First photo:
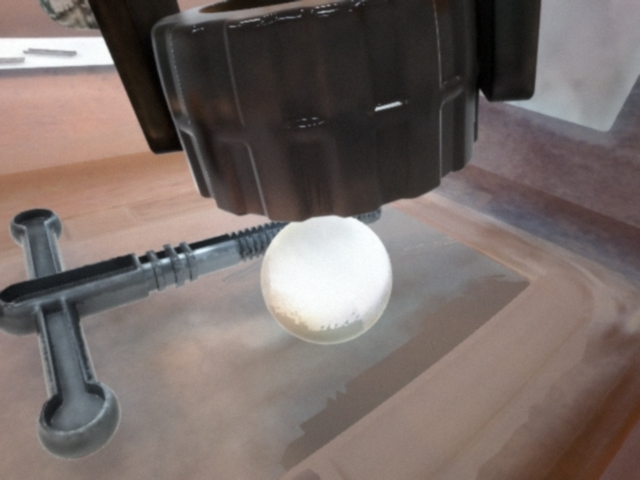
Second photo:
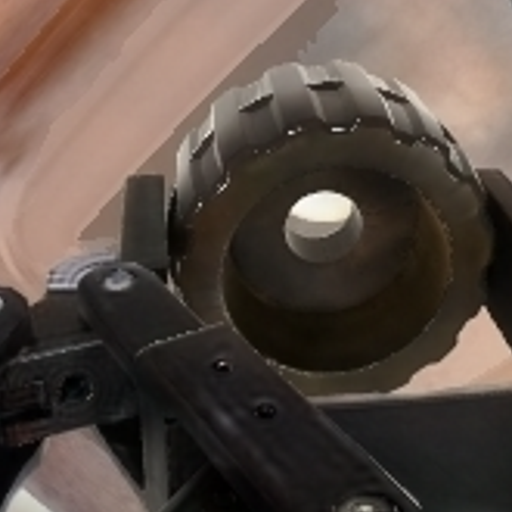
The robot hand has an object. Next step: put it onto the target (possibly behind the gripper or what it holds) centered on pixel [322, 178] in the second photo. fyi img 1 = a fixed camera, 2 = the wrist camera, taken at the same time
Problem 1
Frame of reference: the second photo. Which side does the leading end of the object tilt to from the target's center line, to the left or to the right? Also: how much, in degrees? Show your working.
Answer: Leading end at (315, 203)
30 mm back along its center line: (338, 272)
If it were straight, that would be at (310, 278)
The difference has a component of 27.1 px to the right
At about 5.68 px/mm, that's 27.1 / 5.68 = 4.8 mm
Its rear end leans asin(4.8 / 30) = 9° that way, so its leading end points to the left
So: 9 deg left

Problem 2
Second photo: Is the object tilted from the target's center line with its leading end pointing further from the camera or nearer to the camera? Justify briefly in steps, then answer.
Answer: Leading end at (315, 203)
30 mm back along its center line: (338, 272)
If it were straight, that would be at (310, 278)
The difference has a component of 6.6 px nearer to the camera
At about 4.91 px/mm, that's 6.6 / 4.91 = 1.3 mm
Its rear end leans asin(1.3 / 30) = 2° that way, so its leading end points further from the camera
So: Further

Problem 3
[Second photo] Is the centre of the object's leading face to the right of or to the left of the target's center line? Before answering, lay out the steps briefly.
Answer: Leading end at (315, 203), target at (322, 178)
Gap along the axis ≈ 20.8 mm
Pushed straight on, it lands at (318, 163)
Its miss has a component of 5.2 px to the left
Scale that way ≈ 4.33 px/mm
Offset = 5.2 / 4.33 = 1.2 mm
So: Left

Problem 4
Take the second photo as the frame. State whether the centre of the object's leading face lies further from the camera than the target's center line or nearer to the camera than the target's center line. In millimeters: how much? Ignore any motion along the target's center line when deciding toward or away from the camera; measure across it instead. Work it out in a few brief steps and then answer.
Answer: The second photo: leading end at (315, 203), target at (322, 178)
The first photo: leading end at (332, 150), target at (327, 222)
Let g be the gap along the axis, d the offset away from the second photo's camera, and s the offset to the right in the second photo
s ≈ -1.2 mm
In the second photo it looks 5.2 mm out along the axis: 0.41 g + 0.91 d + 0.01 s = 5.2
In the first photo it looks 16.0 mm out along the axis: 0.86 g + 0.51 d + 0.06 s = 16.0
Solving: g = 20.9 mm, d = -3.7 mm
So: 3.7 mm nearer
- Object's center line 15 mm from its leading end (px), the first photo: (321, 82)
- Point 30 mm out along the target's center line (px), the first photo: (329, 104)
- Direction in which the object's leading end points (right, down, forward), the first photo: [0.16, 0.82, 0.56]
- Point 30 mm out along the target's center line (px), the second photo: (319, 240)
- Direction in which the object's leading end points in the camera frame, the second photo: [-0.02, -0.37, 0.93]
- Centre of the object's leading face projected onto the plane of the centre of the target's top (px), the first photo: (330, 229)

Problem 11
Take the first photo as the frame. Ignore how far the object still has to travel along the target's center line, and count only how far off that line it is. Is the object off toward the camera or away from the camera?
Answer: toward the camera

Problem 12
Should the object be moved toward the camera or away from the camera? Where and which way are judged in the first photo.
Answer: away from the camera

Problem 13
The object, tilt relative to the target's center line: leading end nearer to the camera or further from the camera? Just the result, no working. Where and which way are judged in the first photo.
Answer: Further

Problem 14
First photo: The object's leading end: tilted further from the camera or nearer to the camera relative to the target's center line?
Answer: Further
